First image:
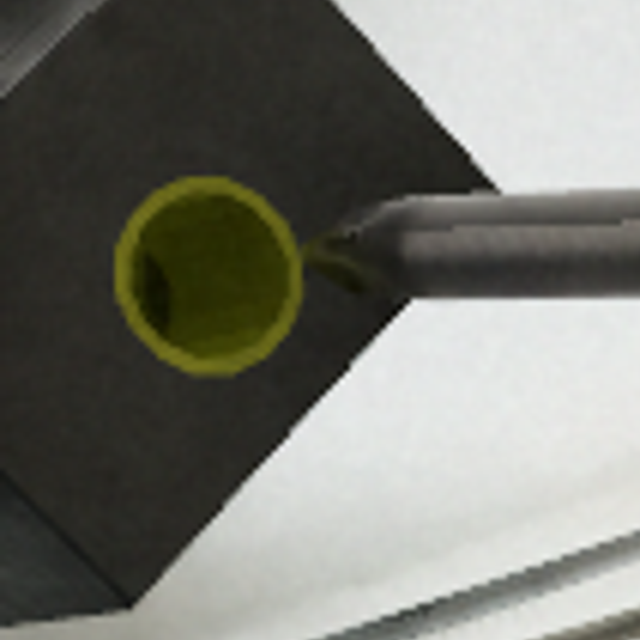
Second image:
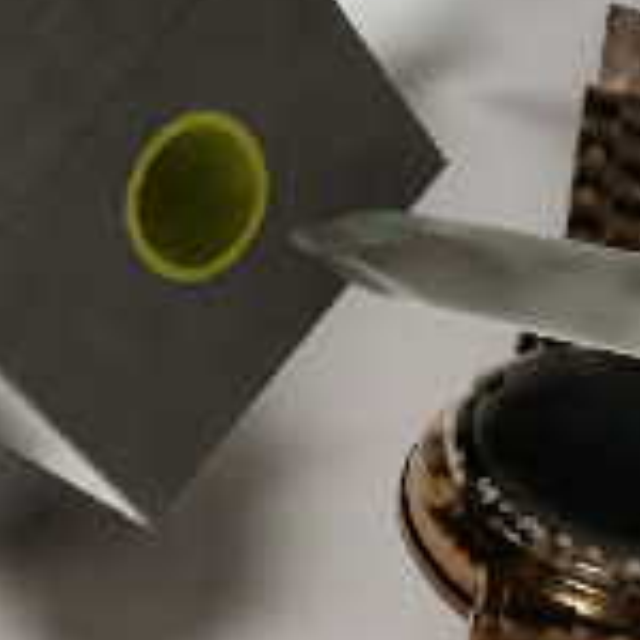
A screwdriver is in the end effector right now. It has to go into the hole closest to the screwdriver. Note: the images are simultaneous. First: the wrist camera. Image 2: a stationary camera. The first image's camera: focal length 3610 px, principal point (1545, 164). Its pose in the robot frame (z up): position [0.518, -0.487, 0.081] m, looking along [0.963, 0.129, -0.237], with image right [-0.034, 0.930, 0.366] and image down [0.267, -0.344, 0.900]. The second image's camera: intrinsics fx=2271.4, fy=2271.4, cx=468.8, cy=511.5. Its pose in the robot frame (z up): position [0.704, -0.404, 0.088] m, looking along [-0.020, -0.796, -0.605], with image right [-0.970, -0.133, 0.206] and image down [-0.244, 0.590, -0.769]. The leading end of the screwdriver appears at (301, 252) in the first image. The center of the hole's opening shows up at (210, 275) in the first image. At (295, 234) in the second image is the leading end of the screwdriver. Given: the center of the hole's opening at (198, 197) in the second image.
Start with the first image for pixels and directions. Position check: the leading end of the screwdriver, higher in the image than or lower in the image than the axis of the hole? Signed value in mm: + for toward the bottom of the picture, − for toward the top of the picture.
0.0
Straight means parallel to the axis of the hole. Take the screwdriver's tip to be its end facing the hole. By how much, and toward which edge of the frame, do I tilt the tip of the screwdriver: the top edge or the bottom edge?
6° toward the bottom edge
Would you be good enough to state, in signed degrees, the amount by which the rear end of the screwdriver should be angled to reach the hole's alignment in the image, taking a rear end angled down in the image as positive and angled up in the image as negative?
-6°
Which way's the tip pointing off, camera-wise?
Away from the camera.
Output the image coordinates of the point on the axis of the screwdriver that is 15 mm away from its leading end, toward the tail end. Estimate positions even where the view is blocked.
(438, 248)
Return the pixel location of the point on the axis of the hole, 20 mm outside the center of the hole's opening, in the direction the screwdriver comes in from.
(388, 230)
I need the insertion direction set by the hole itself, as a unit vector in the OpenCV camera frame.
[-0.73, 0.14, 0.67]
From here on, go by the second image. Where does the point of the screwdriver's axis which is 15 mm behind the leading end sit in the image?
(455, 267)
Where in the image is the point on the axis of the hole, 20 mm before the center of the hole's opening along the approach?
(390, 272)
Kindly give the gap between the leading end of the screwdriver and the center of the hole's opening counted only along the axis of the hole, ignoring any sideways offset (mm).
10.6
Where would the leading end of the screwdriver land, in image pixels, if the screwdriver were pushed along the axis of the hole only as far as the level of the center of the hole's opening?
(198, 196)
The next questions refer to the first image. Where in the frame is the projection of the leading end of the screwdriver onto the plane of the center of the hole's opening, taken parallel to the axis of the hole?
(210, 275)
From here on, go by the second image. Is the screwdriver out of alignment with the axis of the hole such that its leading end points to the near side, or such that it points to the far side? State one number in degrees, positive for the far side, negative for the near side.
1
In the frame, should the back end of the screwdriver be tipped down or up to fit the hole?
down
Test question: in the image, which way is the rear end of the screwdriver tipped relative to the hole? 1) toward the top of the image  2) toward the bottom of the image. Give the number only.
1
